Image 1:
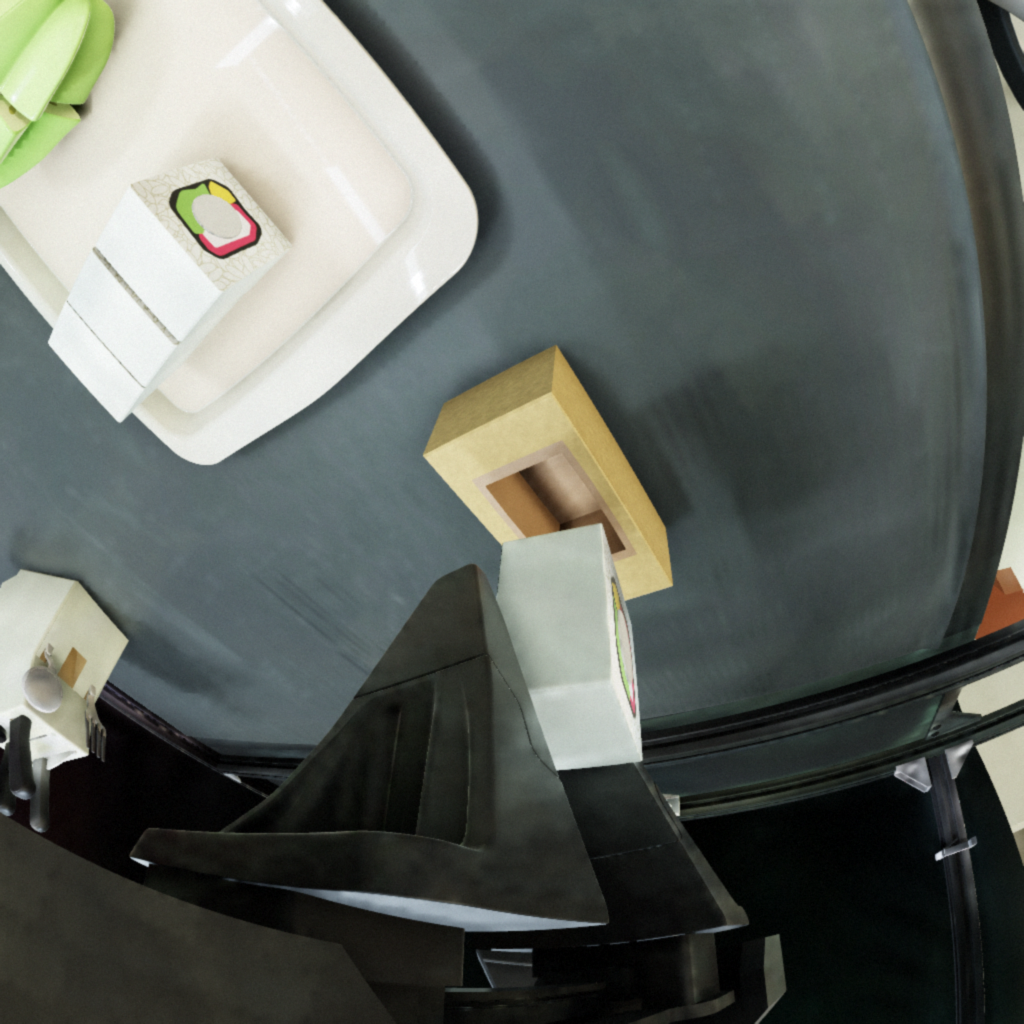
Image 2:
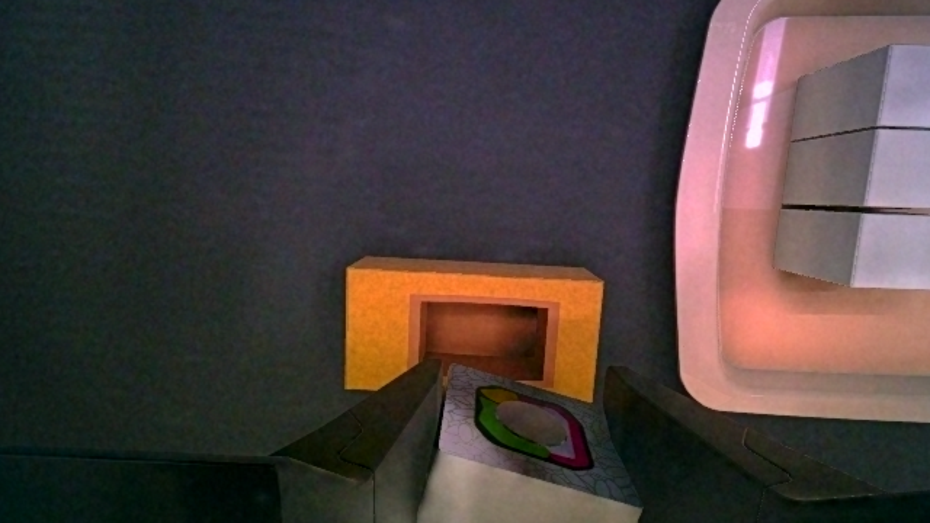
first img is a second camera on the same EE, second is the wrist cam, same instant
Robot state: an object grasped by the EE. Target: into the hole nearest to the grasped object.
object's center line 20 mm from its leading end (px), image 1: (574, 660)
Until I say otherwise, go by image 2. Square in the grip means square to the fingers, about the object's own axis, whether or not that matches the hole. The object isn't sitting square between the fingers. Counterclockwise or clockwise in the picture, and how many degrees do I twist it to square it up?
Counterclockwise, 15°
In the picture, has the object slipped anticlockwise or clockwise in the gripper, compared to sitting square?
clockwise
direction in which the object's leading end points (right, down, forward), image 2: [0.03, -0.19, 0.98]
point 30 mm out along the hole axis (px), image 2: (484, 377)
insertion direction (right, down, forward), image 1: [0.11, -0.68, 0.73]
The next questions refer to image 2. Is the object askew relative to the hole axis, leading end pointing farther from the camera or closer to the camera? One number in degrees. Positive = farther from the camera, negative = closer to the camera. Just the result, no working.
-3
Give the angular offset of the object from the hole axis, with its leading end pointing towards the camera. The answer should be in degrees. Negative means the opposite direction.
+3
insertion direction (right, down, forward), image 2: [0.02, -0.14, 0.99]
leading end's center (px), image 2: (509, 419)
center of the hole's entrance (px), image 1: (559, 519)
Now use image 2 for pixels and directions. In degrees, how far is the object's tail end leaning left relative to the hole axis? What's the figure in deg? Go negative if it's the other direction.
+1
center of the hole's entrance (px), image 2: (482, 341)
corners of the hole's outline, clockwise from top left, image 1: (483, 486), (563, 452), (627, 548), (555, 572)
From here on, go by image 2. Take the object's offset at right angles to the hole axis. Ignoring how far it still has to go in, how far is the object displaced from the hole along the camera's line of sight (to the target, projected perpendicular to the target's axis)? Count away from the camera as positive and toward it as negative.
+10.5 mm
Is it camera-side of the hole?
No.
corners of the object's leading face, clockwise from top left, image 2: (450, 361), (594, 403), (566, 475), (427, 435)
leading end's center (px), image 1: (573, 586)
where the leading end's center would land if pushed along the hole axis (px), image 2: (502, 370)
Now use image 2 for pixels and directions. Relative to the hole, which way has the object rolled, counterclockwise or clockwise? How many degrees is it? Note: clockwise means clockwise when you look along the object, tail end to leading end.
14° clockwise
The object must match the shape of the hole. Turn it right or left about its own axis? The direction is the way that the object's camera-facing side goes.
left
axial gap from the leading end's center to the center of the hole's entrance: 3.36 cm
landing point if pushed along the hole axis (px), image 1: (576, 491)
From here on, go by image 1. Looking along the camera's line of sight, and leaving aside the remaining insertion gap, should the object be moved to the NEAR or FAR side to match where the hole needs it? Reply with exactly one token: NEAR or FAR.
FAR
